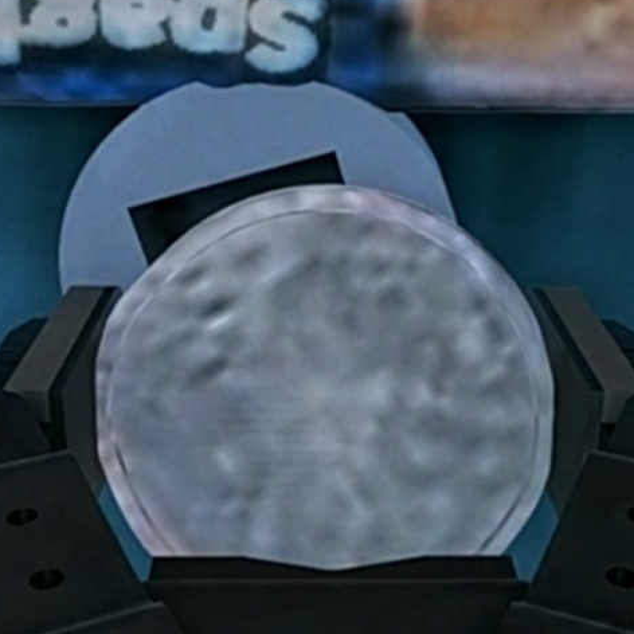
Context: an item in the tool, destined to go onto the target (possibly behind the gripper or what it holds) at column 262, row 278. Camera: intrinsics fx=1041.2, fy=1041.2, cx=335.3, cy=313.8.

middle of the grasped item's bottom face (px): [323, 407]
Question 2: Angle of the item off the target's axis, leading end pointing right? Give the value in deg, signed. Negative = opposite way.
-0.4
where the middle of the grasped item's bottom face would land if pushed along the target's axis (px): [326, 360]
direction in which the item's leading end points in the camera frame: [-0.02, -0.19, 0.98]
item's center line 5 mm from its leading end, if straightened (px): [322, 424]
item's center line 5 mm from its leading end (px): [323, 417]
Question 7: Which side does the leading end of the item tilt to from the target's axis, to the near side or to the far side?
far side
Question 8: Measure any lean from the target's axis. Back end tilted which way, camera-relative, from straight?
Toward the camera.
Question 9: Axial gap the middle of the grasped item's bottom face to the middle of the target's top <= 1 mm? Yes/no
no
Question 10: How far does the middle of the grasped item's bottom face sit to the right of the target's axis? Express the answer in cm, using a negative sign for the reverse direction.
1.11
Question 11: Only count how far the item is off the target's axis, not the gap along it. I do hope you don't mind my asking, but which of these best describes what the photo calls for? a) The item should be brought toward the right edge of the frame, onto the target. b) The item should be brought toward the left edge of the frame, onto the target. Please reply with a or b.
b
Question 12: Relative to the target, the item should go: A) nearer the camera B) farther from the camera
A
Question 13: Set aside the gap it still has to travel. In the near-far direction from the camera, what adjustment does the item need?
Move it nearer the camera.
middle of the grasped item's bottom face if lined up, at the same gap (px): [252, 318]
